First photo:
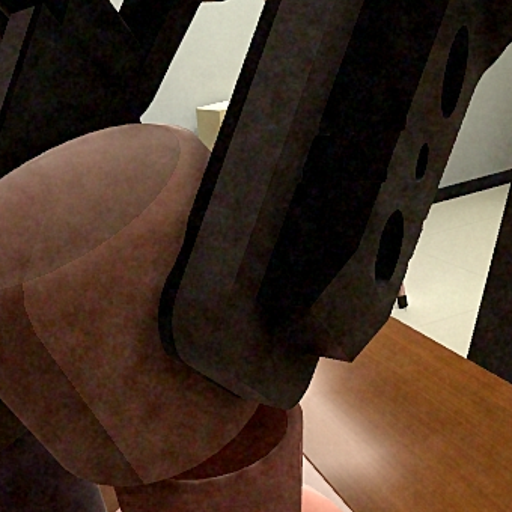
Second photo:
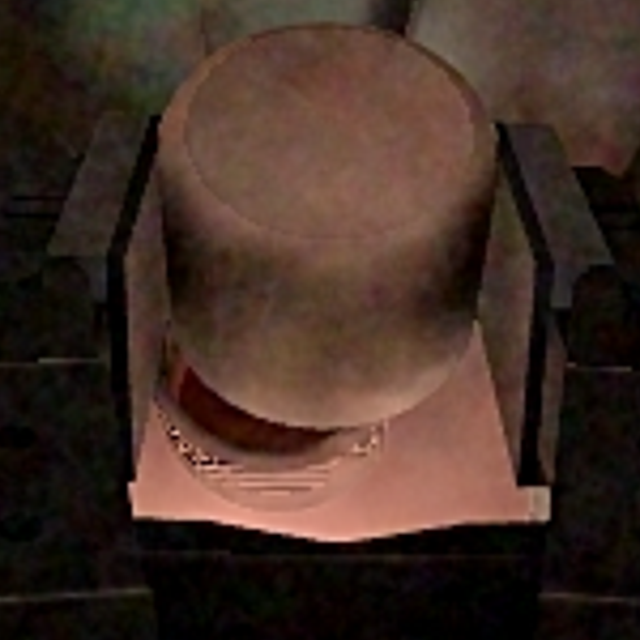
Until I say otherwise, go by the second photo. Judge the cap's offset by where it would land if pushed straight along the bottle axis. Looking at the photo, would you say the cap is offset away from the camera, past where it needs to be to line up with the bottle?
Yes

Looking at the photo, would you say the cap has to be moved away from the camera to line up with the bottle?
No

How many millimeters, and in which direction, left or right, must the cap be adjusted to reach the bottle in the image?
5.6 mm, left

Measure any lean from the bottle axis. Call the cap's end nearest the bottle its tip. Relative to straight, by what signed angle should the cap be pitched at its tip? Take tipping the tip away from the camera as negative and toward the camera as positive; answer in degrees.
-17°

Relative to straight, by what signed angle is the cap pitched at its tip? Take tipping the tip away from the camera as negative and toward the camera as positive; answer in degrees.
+17°

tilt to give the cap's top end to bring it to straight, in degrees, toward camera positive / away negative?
+17°

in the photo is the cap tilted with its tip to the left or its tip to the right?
left

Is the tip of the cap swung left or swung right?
It's swung left.
